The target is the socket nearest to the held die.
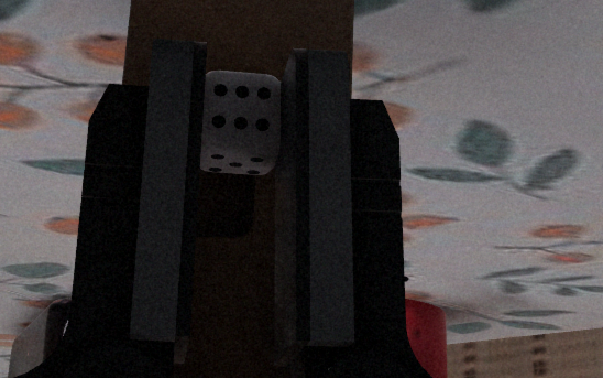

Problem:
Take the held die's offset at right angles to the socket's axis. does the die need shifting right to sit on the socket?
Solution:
no

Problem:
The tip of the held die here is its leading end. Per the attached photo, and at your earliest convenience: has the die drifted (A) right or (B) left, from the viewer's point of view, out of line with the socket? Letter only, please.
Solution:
A

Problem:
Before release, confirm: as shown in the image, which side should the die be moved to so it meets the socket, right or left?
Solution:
Left

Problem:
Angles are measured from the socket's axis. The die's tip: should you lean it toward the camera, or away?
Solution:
toward

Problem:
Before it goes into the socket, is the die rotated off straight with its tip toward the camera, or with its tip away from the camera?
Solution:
It's rotated with its tip away from the camera.

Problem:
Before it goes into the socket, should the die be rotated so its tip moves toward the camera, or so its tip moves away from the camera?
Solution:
It should be rotated so its tip moves toward the camera.

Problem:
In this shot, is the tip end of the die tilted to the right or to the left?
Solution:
It's tilted to the left.

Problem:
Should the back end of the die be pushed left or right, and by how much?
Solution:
Left, 9.0°
